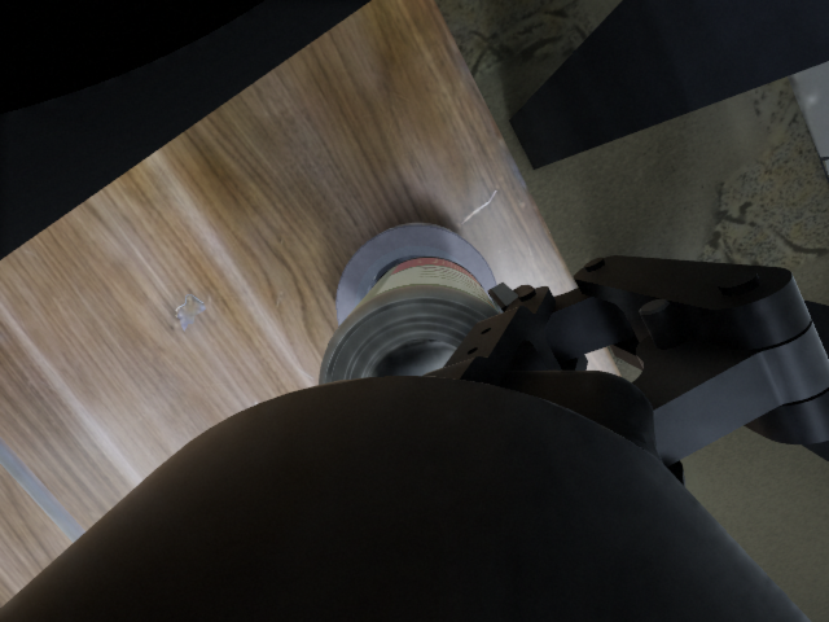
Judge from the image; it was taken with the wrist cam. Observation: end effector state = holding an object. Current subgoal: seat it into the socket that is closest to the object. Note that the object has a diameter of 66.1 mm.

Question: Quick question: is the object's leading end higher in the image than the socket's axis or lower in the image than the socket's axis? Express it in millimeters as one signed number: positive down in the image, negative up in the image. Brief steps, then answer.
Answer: Leading end at (427, 319), socket at (417, 308)
Gap along the axis ≈ 48.8 mm
Pushed straight in, it lands at (426, 300)
Its miss has a component of 7.9 px up in the image
Scale that way ≈ 1.53 px/mm
Offset = 7.9 / 1.53 = 5.2 mm
So: -5.2

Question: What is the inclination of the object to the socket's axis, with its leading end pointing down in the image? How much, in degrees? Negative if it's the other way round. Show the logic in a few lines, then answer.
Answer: Leading end at (427, 319)
50 mm back along its center line: (426, 346)
If it were straight, that would be at (428, 349)
The difference has a component of 2.4 px up in the image
At about 2.32 px/mm, that's 2.4 / 2.32 = 1.0 mm
Its rear end leans asin(1.0 / 50) = 1° that way, so its leading end points down in the image
So: +1

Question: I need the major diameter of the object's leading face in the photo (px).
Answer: 126

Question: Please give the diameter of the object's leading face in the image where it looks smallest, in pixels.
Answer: 122

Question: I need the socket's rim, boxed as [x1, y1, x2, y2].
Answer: [364, 255, 470, 358]

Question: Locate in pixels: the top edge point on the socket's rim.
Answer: (417, 255)

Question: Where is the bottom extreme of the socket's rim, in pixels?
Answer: (417, 358)

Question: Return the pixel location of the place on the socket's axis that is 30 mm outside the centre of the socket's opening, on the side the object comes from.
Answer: (416, 319)

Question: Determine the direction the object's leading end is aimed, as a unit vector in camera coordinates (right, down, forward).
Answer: [0.04, -0.21, 0.98]
